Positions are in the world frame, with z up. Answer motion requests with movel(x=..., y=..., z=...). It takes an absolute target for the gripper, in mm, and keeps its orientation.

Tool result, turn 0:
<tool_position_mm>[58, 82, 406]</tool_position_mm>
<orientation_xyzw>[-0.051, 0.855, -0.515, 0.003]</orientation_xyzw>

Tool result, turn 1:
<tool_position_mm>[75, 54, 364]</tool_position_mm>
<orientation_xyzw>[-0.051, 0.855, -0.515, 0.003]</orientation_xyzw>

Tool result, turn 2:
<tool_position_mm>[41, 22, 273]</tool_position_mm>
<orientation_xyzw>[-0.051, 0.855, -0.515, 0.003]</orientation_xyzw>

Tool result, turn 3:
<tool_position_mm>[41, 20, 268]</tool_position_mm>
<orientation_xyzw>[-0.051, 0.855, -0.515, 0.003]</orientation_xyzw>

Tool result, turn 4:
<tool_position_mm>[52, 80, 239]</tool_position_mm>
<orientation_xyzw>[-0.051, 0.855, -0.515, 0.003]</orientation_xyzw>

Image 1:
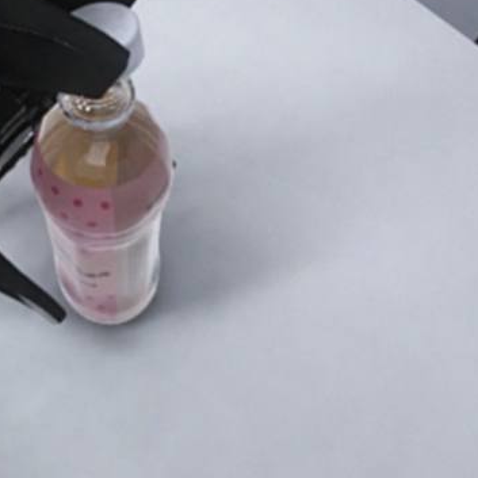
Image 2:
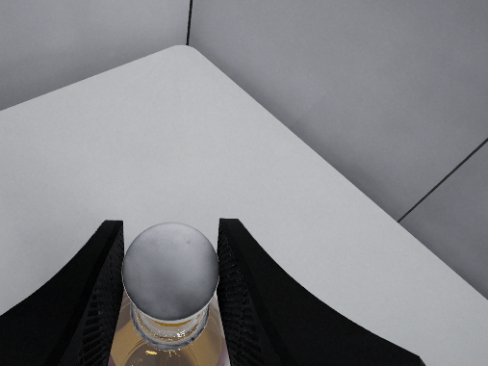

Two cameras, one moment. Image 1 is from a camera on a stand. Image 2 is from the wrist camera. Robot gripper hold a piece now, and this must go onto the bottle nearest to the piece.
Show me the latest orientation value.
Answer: [-0.051, 0.855, -0.515, 0.003]

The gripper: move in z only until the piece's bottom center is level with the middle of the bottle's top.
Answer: movel(x=52, y=80, z=230)

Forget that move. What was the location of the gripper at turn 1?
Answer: [75, 54, 364]

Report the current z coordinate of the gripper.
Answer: 239 mm
